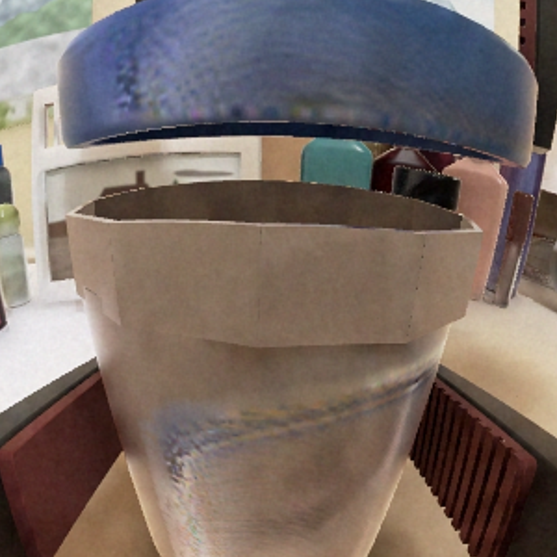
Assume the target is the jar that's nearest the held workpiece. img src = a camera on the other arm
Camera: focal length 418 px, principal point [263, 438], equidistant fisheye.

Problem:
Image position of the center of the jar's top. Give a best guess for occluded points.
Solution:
[275, 192]

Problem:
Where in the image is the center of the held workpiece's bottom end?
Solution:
[296, 134]

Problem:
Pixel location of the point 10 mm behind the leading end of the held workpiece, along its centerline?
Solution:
[297, 87]

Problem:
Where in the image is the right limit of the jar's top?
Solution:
[465, 215]

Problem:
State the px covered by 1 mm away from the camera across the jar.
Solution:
0.5

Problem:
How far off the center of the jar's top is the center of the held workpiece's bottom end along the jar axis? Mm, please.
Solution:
12 mm

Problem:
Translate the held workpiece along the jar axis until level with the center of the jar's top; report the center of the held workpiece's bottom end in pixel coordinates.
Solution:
[294, 191]

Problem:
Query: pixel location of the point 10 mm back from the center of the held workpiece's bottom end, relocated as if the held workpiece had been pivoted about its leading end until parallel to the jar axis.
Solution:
[298, 87]

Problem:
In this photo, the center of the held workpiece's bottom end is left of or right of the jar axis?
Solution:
Right

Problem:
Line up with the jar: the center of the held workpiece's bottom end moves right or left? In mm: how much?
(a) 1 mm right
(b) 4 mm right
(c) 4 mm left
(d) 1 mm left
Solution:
c

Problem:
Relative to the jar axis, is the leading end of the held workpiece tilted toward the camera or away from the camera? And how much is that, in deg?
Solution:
Away, 1.2°

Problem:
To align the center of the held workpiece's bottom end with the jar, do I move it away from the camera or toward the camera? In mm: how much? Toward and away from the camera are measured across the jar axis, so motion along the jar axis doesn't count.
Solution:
Can't tell exactly from this view: probably between 10 mm toward and 6 mm away. I'd look again from closer, or from another side.

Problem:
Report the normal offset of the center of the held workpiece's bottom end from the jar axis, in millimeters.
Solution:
6 mm
